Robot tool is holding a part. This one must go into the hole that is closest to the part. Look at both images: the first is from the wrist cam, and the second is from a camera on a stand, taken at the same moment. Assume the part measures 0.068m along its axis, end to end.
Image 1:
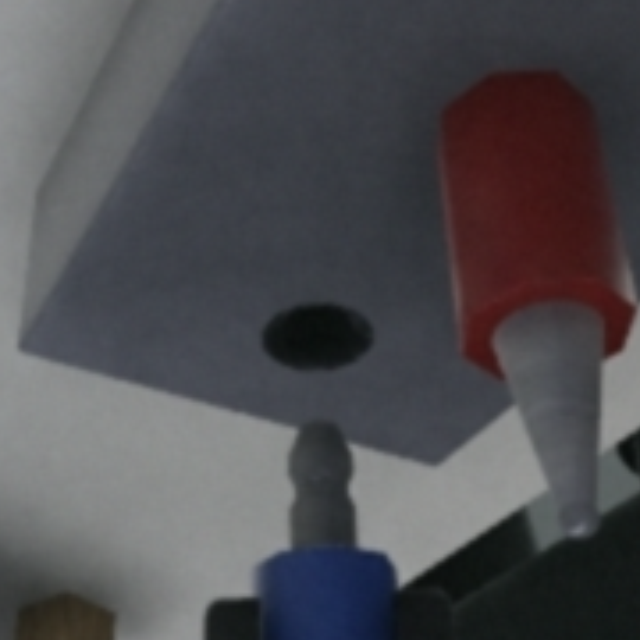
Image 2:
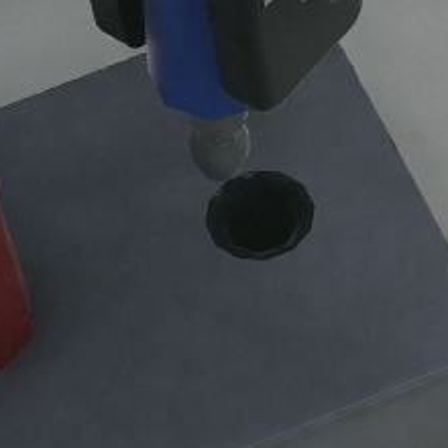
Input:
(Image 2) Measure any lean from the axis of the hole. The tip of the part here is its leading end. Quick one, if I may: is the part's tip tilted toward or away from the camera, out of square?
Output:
Toward
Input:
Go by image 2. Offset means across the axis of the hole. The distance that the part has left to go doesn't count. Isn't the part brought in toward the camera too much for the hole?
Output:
Yes
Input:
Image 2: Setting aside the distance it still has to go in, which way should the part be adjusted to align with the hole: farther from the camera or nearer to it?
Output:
Farther
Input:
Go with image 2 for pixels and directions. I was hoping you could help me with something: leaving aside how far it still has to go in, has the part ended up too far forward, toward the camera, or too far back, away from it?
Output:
forward
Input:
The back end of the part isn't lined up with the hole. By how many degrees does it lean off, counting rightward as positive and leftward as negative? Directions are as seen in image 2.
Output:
+6°
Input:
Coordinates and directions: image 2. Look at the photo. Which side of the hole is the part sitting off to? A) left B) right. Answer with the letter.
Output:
A
